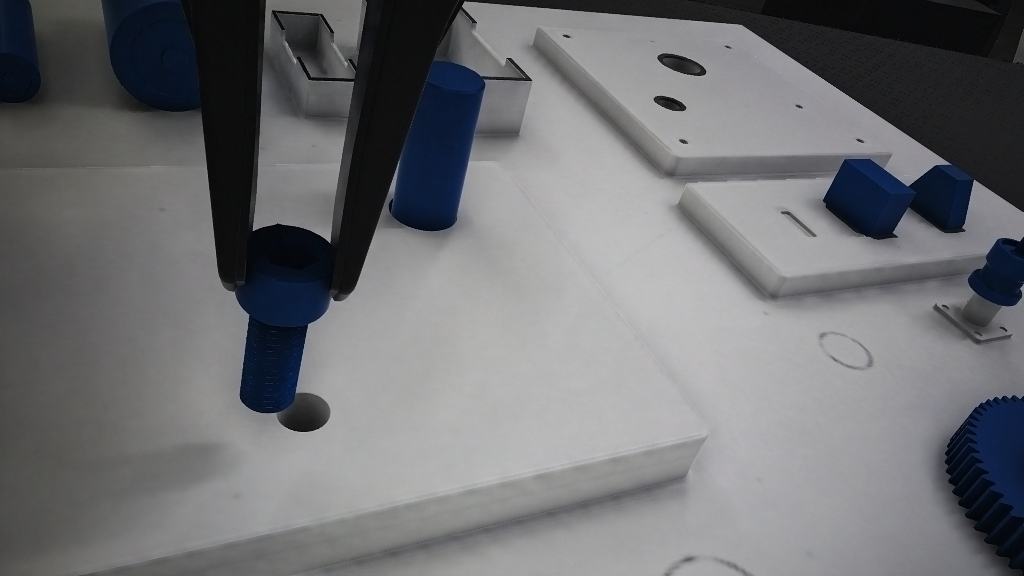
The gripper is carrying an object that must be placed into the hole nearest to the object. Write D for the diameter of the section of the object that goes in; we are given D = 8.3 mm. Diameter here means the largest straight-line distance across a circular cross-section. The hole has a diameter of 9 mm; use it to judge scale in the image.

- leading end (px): x=267, y=395
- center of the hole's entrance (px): x=303, y=411
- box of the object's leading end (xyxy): [239, 376, 294, 415]
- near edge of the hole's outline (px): x=302, y=431
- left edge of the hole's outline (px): x=276, y=410
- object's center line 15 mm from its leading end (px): x=279, y=323
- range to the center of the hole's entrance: 14.5 cm
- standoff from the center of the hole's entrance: 12.2 mm
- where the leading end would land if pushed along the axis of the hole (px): x=263, y=448
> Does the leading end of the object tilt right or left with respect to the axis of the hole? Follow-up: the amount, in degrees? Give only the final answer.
4 degrees left
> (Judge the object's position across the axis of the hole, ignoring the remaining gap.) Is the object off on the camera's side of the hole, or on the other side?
the camera's side
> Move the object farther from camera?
Yes
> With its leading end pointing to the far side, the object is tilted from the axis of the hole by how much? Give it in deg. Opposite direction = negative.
1
